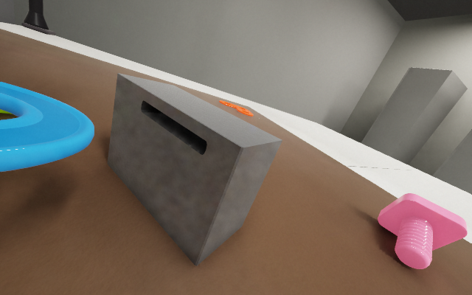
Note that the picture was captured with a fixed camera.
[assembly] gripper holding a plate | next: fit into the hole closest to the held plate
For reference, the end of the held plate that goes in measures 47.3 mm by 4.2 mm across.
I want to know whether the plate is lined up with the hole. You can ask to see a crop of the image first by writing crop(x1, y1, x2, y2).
crop(0, 0, 290, 290)
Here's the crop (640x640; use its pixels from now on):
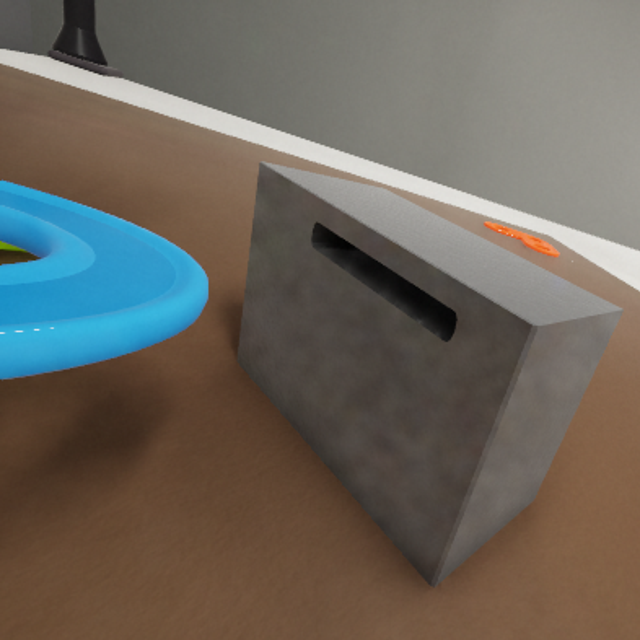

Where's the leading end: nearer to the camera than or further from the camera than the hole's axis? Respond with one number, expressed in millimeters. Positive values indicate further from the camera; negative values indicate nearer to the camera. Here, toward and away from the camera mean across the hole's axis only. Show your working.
Leading end at x=196, y=271, hole at x=373, y=274
Gap along the axis ≈ 30.0 mm
Pushed straight in, it lands at x=373, y=273
Its miss has a component of 0.8 px further from the camera
Scale that way ≈ 3.0 px/mm
Offset = 0.8 / 3.0 = 0.3 mm
So: 0.3

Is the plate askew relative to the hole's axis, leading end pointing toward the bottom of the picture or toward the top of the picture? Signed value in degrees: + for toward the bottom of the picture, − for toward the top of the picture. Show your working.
Leading end at x=196, y=271
10 mm back along its center line: x=99, y=259
If it were straight, that would be at x=98, y=269
The difference has a component of 10.3 px toward the top of the picture
At about 8.14 px/mm, that's 10.3 / 8.14 = 1.3 mm
Its tail end leans asin(1.3 / 10) = 7° that way, so its leading end points toward the bottom of the picture
So: 7

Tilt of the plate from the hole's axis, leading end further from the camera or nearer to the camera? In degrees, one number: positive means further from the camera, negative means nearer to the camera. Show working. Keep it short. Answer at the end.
If it were straight, the plate would be seen about 73° from end-on
It's seen about 70° from end-on
Its tail end leans 73 - 70 = 3° nearer to the camera, so its leading end points further from the camera
So: 3

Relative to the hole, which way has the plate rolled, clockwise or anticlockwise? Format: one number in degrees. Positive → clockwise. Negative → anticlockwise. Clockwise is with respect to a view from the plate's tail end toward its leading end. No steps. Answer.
-1

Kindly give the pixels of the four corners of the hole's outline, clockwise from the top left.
x=314, y=219, x=460, y=314, x=450, y=345, x=310, y=245

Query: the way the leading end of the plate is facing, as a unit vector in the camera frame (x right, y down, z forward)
[0.50, 0.02, 0.87]
